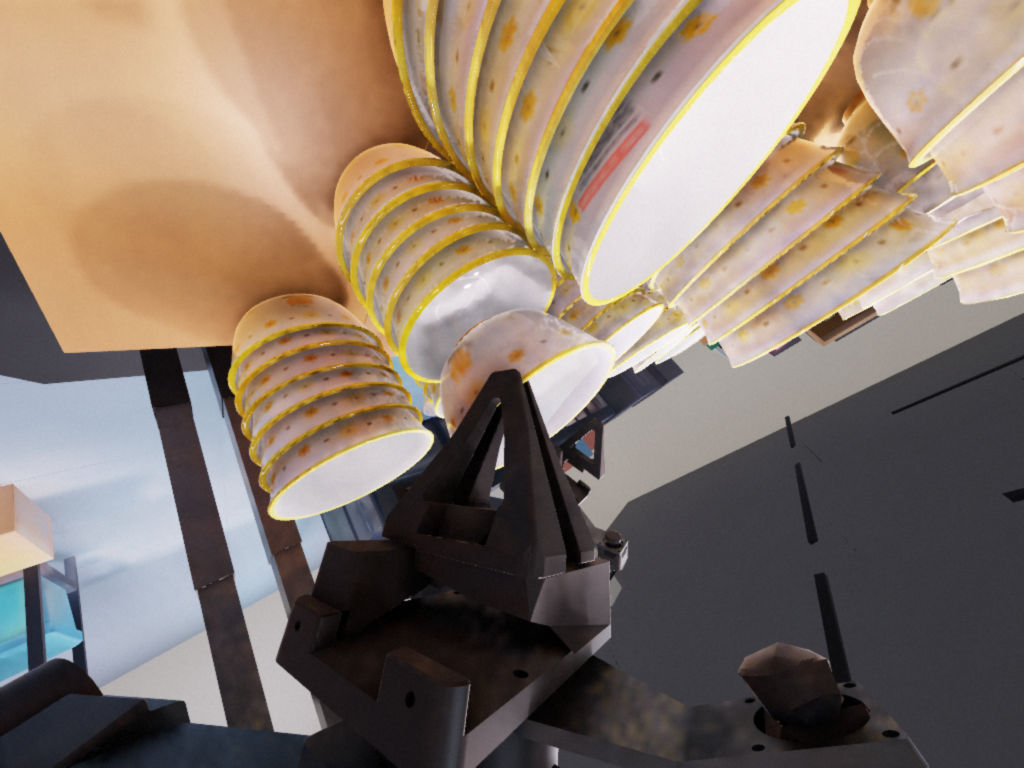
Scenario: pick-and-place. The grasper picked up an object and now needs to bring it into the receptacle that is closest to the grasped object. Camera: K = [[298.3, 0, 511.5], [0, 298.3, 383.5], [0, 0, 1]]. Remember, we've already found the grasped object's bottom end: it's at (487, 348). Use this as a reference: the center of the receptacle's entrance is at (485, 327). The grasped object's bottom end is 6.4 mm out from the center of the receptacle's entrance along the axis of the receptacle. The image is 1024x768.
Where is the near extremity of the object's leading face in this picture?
(470, 326)

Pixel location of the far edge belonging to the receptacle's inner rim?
(503, 354)

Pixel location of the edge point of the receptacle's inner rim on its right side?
(553, 279)

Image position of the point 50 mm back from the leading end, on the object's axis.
(527, 398)

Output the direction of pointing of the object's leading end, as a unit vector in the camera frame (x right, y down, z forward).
[-0.56, -0.71, 0.43]

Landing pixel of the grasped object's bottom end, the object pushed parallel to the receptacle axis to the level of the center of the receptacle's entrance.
(482, 341)

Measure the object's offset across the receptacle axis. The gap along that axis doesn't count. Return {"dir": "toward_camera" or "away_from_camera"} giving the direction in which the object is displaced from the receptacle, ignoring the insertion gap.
{"dir": "away_from_camera"}

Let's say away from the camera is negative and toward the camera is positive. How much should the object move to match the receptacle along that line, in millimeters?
+15.2 mm

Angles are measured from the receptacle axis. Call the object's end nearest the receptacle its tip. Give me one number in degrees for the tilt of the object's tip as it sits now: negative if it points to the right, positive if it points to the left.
+3.5°

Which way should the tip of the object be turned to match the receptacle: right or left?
Right

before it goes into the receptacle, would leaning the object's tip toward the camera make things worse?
no

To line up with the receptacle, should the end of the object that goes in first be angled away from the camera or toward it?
toward
